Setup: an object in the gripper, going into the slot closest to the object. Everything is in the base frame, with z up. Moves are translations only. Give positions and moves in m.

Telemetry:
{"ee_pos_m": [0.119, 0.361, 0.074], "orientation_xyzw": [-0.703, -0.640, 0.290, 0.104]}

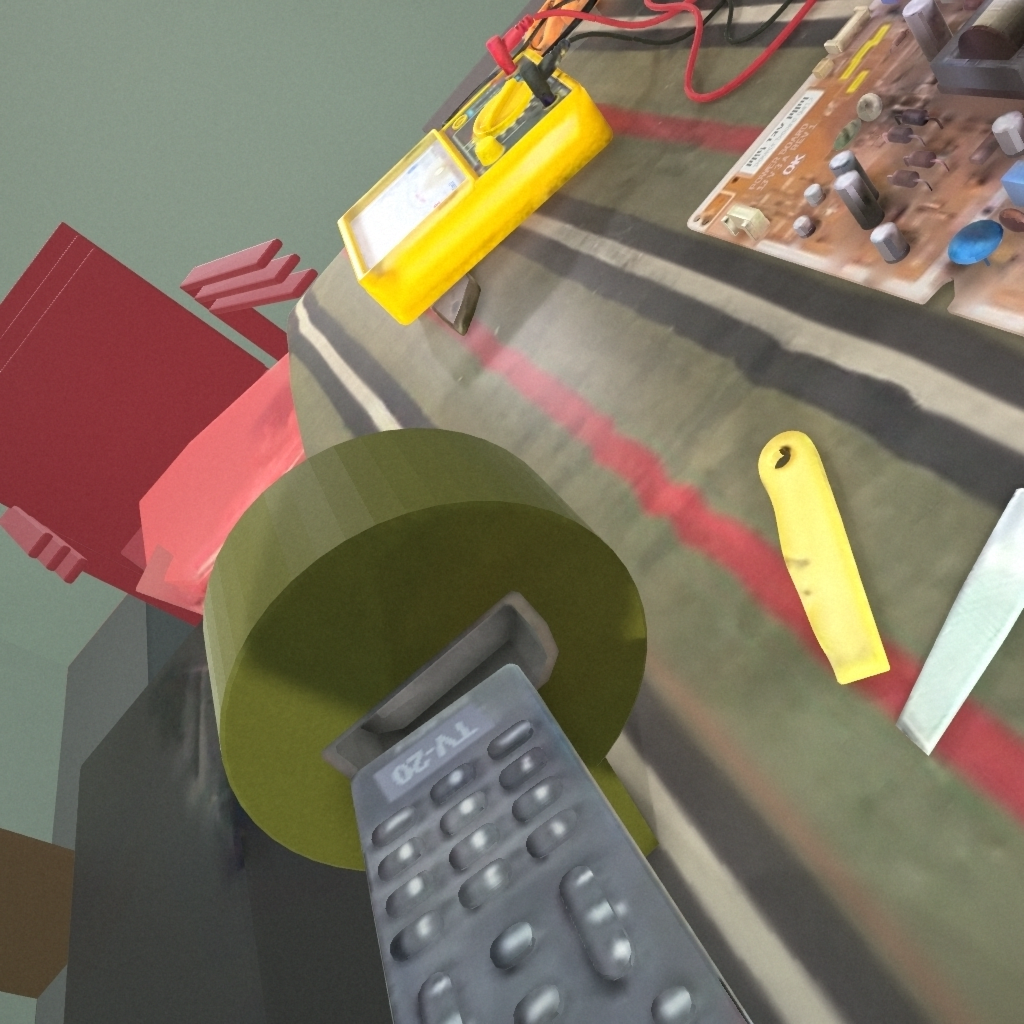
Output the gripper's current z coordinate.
0.074
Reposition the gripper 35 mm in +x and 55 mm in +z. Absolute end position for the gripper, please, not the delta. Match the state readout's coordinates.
[0.154, 0.361, 0.129]
